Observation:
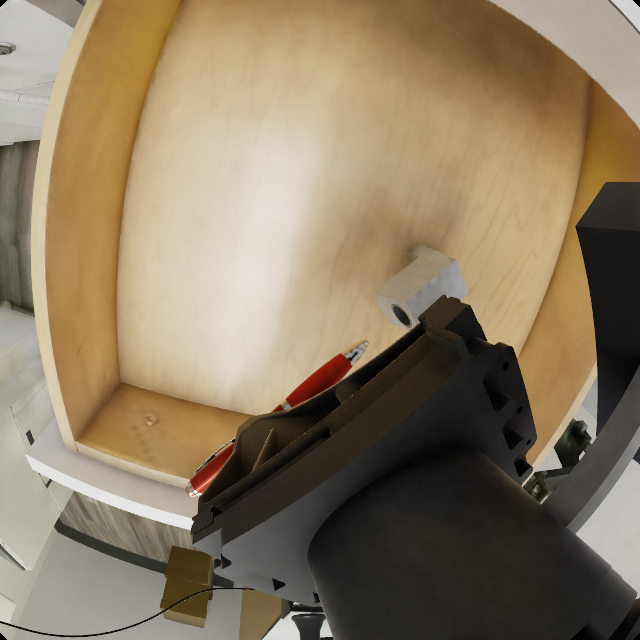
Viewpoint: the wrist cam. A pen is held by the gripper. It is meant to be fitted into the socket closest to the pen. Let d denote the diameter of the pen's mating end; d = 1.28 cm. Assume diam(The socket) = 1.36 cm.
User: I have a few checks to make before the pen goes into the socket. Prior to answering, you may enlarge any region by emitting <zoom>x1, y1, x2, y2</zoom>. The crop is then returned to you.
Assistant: <zoom>270, 270, 430, 430</zoom>
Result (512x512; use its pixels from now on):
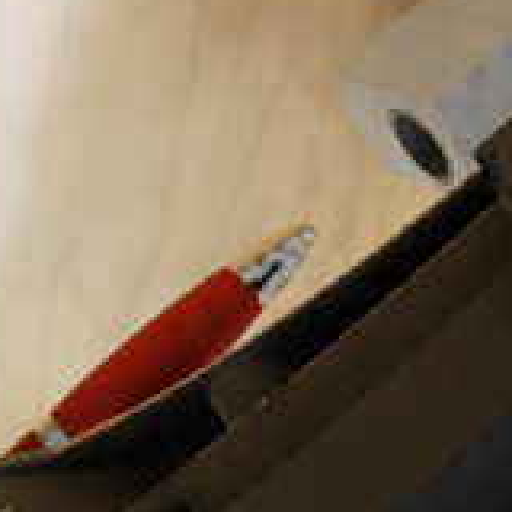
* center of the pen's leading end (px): (310, 227)
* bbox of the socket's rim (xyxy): [394, 115, 448, 178]
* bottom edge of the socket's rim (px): (446, 177)
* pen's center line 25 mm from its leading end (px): (200, 326)
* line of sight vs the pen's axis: 78 degrees
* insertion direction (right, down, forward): [0.78, -0.60, 0.15]
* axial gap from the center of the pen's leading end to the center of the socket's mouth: 23.3 mm
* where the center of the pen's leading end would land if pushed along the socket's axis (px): (409, 144)
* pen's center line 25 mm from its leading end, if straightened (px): (195, 320)
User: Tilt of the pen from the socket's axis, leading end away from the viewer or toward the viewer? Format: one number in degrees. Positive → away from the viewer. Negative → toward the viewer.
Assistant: -1
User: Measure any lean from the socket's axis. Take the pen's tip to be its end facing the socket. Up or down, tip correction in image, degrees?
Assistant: Down 3°
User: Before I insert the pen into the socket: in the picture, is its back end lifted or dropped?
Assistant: Dropped
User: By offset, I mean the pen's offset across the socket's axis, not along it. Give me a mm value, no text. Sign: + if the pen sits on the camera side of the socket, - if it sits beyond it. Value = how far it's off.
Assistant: -3.5
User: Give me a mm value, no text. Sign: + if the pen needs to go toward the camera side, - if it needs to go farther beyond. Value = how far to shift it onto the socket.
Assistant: 3.5
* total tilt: 3 degrees
